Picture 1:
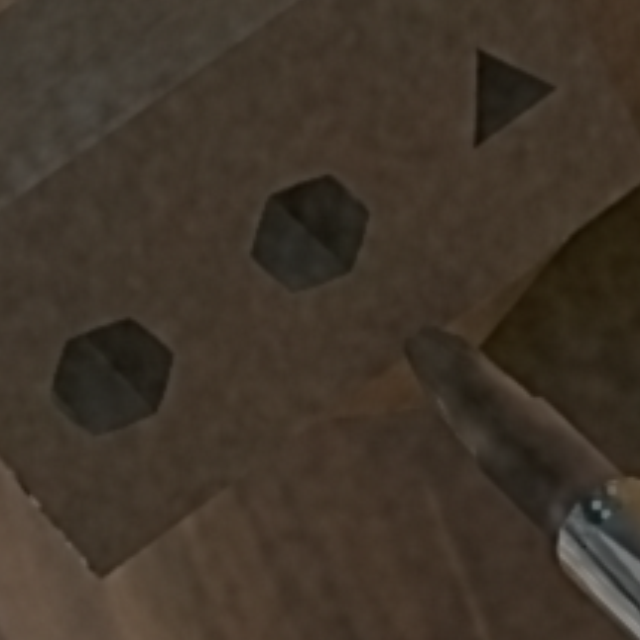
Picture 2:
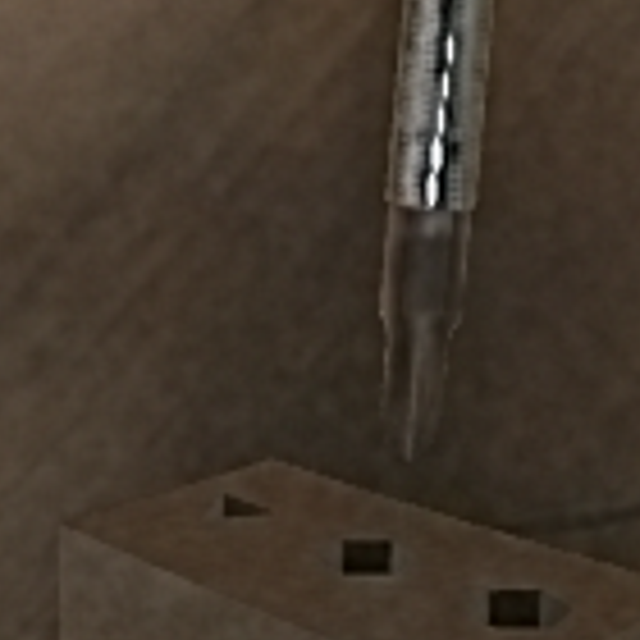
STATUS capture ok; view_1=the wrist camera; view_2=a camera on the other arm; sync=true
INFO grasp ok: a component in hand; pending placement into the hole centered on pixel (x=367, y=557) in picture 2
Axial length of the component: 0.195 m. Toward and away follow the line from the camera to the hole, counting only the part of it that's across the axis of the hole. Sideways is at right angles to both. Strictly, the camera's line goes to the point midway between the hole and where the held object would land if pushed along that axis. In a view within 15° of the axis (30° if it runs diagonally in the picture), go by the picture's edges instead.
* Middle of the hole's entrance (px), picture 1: [310, 234]
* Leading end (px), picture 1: [417, 342]
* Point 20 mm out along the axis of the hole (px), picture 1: [444, 361]
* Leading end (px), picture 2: [407, 457]
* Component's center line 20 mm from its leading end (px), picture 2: [425, 251]
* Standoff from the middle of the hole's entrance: 8 mm
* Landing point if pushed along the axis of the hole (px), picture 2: [405, 535]
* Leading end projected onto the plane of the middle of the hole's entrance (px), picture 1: [364, 291]
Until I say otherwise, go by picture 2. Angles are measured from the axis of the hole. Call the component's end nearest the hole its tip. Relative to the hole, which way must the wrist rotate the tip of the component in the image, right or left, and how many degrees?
Right, 4 degrees
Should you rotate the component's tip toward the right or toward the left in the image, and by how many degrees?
Toward the right, 4°
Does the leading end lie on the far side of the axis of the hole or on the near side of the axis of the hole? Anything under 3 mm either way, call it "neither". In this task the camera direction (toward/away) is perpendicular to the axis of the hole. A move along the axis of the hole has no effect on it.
Far side
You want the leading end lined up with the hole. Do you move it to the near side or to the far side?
Near side
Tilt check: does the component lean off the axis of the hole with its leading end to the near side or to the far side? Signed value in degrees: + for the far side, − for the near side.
-5
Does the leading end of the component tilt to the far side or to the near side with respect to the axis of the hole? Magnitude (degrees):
Near side, 5°
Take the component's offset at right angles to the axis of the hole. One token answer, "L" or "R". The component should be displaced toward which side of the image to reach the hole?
L
